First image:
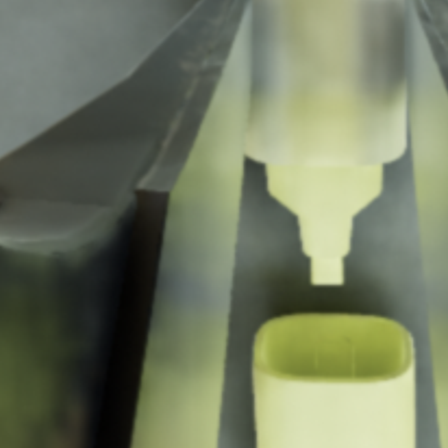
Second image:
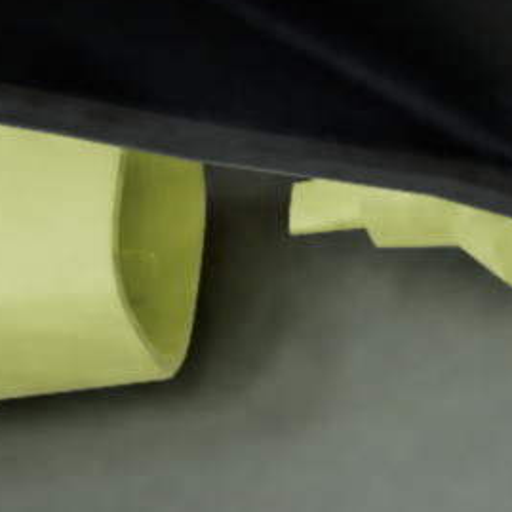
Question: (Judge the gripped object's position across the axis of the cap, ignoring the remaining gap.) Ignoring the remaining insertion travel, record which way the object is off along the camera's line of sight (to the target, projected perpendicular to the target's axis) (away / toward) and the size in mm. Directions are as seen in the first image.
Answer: Away, 1.7 mm
